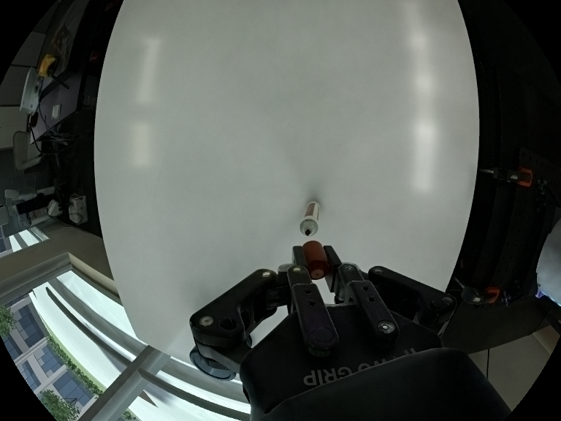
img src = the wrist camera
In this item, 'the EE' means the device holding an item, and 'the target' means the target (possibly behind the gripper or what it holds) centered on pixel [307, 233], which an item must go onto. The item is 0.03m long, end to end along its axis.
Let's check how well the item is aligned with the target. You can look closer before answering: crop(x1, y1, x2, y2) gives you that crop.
crop(260, 200, 360, 300)
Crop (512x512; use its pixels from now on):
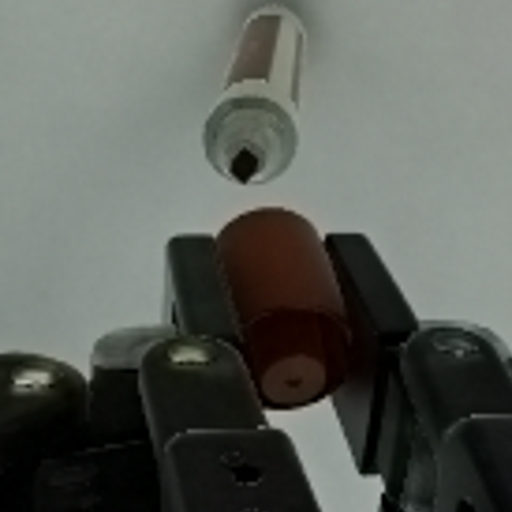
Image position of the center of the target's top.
[242, 171]
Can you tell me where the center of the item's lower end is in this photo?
[265, 255]
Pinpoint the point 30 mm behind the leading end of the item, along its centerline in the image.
[293, 379]
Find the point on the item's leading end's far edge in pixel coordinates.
[254, 301]
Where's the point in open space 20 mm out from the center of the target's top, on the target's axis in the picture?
[232, 214]
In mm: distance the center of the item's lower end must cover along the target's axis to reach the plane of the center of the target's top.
17.7 mm
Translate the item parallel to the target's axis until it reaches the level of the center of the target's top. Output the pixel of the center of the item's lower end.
[272, 214]
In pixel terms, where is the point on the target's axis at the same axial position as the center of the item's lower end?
[233, 209]
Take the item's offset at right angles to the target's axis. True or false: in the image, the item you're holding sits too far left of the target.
False
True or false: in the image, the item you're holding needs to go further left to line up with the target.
True
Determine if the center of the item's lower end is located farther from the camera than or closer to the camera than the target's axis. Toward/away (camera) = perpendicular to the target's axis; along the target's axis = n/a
Farther
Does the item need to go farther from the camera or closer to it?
Closer to the camera, by 6.6 mm.
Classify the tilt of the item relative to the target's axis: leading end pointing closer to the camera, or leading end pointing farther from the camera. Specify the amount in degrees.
Closer, 9°
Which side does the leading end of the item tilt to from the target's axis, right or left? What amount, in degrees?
Left, 13°
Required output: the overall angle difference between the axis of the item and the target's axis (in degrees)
16°
